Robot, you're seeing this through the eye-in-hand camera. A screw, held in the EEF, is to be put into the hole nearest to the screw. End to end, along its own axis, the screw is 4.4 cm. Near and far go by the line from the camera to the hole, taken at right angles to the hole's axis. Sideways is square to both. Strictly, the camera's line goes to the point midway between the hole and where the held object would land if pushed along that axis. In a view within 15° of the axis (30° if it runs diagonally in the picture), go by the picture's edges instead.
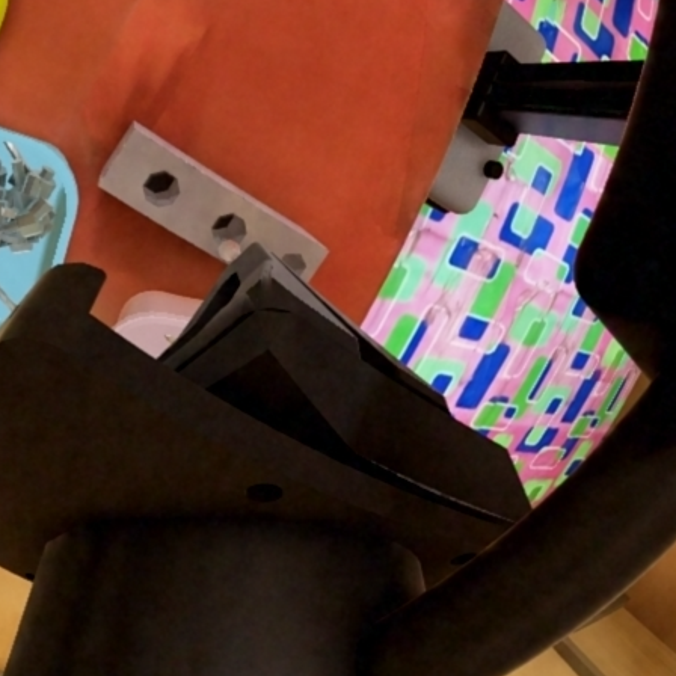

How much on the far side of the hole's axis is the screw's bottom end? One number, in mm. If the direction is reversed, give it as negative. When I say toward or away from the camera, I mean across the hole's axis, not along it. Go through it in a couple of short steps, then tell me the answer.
Leading end at (228, 249), hole at (229, 230)
Gap along the axis ≈ 14.6 mm
Pushed straight in, it lands at (221, 237)
Its miss has a component of 1.6 px away from the camera
Scale that way ≈ 2.41 px/mm
Offset = 1.6 / 2.41 = 0.7 mm
Final answer: 0.7
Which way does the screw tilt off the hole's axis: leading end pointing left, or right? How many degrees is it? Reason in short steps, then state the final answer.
Leading end at (228, 249)
10 mm back along its center line: (234, 255)
If it were straight, that would be at (233, 259)
The difference has a component of 2.6 px right
At about 2.93 px/mm, that's 2.6 / 2.93 = 0.9 mm
Its rear end leans asin(0.9 / 10) = 5° that way, so its leading end points left
Final answer: 5 degrees left
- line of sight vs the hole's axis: 20 degrees
